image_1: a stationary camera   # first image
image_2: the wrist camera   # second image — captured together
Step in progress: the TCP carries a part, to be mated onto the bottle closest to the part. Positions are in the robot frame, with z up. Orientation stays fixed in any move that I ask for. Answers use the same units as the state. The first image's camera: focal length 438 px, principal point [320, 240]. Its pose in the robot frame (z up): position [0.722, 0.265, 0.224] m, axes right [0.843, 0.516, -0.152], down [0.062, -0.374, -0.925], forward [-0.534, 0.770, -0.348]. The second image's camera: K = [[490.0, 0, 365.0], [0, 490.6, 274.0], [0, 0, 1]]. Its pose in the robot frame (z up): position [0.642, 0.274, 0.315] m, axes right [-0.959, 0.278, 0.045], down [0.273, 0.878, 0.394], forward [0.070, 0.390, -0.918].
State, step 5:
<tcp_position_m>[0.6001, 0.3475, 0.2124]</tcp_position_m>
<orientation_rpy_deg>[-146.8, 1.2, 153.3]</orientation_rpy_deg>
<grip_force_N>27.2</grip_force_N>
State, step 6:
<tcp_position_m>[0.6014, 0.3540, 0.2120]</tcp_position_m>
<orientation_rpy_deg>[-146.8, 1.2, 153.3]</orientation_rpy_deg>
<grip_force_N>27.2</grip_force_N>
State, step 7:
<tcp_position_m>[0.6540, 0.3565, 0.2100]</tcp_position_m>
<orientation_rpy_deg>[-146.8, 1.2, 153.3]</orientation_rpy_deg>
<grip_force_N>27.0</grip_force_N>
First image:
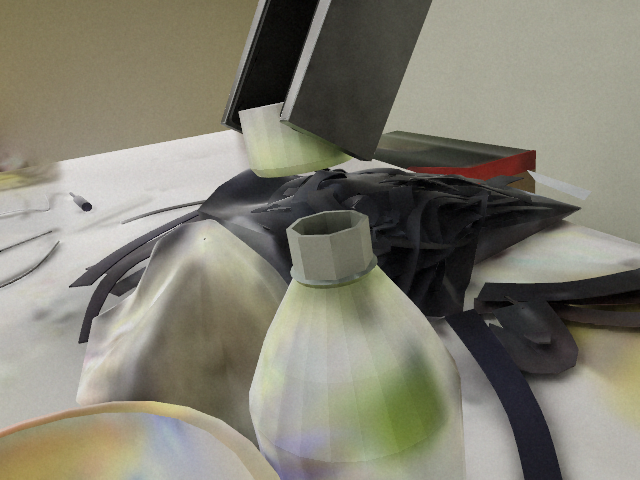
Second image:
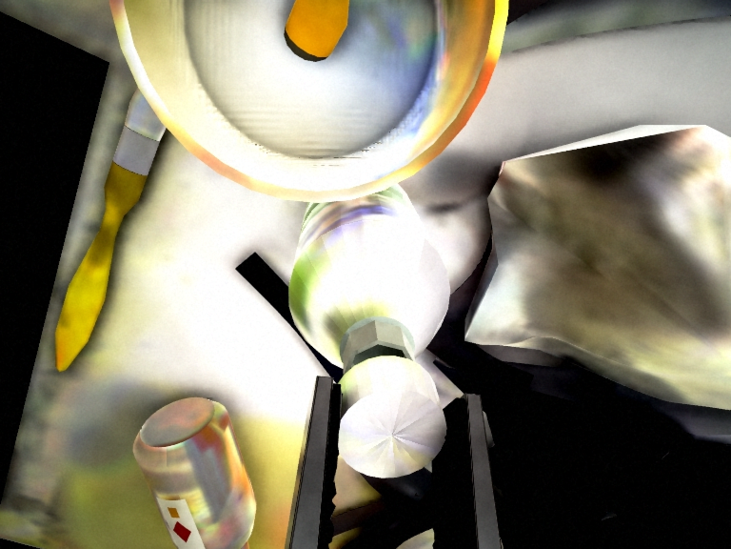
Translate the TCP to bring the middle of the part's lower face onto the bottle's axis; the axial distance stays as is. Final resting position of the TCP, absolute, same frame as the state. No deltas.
[0.6550, 0.3609, 0.2100]
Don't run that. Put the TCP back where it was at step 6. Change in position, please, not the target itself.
[-0.0526, -0.0025, 0.0020]
